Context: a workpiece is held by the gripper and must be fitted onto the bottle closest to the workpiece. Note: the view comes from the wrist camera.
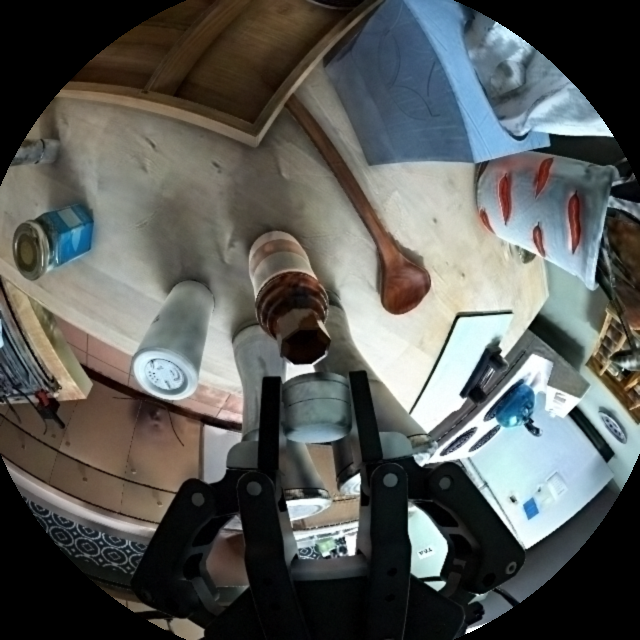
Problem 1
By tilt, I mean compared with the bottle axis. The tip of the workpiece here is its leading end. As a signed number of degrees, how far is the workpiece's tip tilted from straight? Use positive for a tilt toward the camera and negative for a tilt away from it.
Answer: +11.3°

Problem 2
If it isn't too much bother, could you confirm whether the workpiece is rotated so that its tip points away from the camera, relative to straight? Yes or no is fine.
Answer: No

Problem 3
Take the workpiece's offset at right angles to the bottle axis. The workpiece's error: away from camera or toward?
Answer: Away from the camera.

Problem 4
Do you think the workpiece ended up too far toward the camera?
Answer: No

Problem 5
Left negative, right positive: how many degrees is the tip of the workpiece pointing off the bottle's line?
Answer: 13.1°

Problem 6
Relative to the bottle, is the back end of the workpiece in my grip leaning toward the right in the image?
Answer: No
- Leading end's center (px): (315, 389)
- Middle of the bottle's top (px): (305, 348)
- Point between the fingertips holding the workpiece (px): (314, 384)
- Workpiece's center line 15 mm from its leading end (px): (317, 422)
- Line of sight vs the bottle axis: 40.5°
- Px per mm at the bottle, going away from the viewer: 1.7
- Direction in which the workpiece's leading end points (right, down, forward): [-0.06, -0.72, 0.69]
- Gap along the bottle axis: 18.0 mm
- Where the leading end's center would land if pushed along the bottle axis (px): (306, 361)
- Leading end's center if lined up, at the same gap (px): (315, 375)
